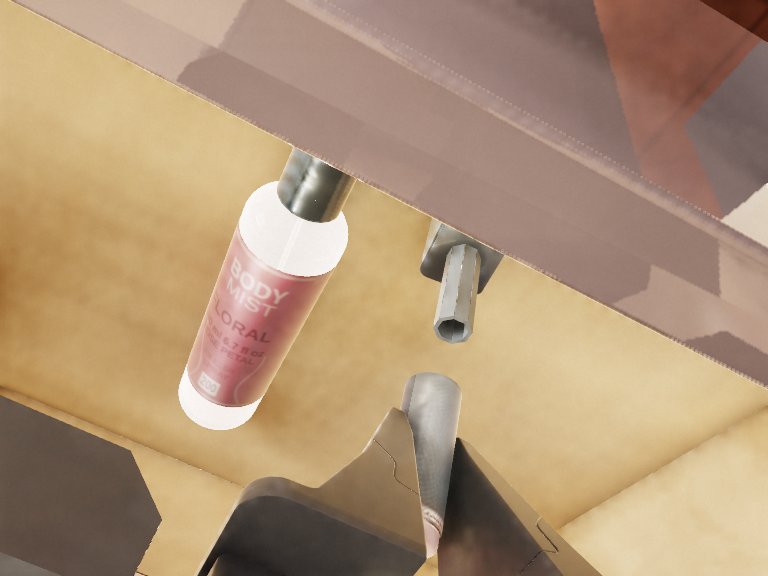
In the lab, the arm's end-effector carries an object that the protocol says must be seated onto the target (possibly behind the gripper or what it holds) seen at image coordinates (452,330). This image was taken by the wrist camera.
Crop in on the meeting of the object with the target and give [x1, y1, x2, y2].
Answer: [290, 270, 570, 550]
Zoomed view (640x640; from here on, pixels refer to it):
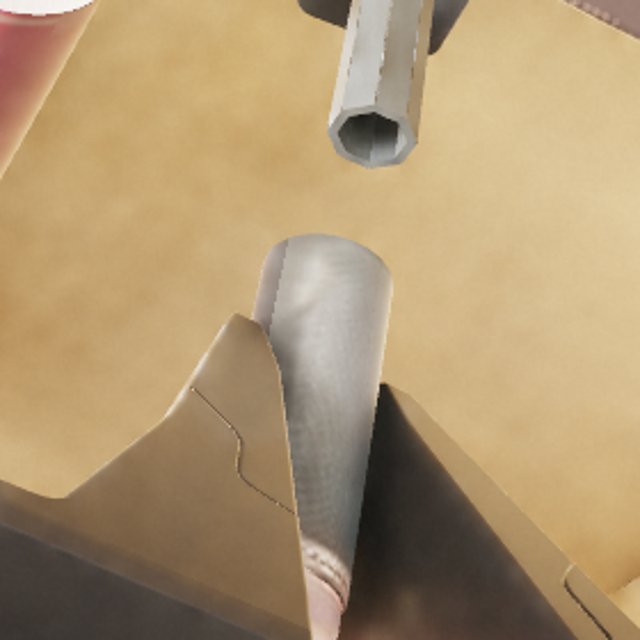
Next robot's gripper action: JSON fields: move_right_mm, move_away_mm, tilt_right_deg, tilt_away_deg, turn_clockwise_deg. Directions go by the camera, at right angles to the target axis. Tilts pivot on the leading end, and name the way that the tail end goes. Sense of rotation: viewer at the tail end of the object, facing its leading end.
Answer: {"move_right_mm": 2.9, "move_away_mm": -1.6, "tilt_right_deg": 0, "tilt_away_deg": -1, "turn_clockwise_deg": 0}
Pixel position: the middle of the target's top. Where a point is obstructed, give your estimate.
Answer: [372, 137]
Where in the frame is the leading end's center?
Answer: [327, 277]
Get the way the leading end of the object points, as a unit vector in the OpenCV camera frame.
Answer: [0.20, -0.65, 0.73]
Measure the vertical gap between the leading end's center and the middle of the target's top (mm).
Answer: 25.4 mm
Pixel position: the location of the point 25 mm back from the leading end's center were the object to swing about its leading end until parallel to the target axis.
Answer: [298, 443]
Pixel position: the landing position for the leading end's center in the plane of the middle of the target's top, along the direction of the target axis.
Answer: [350, 142]
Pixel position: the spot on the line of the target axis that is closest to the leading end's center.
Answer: [350, 273]
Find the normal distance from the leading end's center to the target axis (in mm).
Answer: 3.3 mm
